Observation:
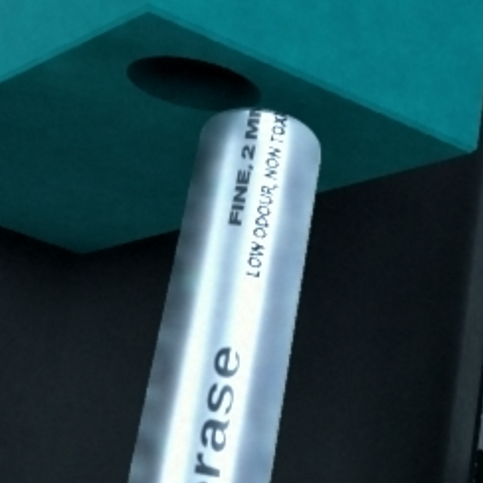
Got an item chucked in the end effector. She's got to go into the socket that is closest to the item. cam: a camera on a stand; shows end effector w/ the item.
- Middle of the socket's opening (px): (193, 84)
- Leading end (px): (262, 136)
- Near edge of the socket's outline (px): (197, 59)
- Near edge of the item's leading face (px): (269, 105)
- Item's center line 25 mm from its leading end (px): (211, 416)
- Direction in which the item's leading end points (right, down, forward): [0.16, -0.80, 0.57]
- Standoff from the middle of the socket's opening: 5.7 mm
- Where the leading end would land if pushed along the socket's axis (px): (274, 74)

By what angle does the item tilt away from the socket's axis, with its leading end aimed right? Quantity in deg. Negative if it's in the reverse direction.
0

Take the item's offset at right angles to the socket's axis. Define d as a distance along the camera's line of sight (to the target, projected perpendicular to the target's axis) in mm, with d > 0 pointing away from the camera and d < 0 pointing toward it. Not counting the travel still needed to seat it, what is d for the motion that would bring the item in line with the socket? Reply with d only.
6.3

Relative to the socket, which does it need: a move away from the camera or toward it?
away

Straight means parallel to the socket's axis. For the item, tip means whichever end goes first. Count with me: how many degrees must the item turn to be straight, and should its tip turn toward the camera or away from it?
11 degrees, toward the camera.

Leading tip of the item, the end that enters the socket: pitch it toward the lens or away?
Toward the lens
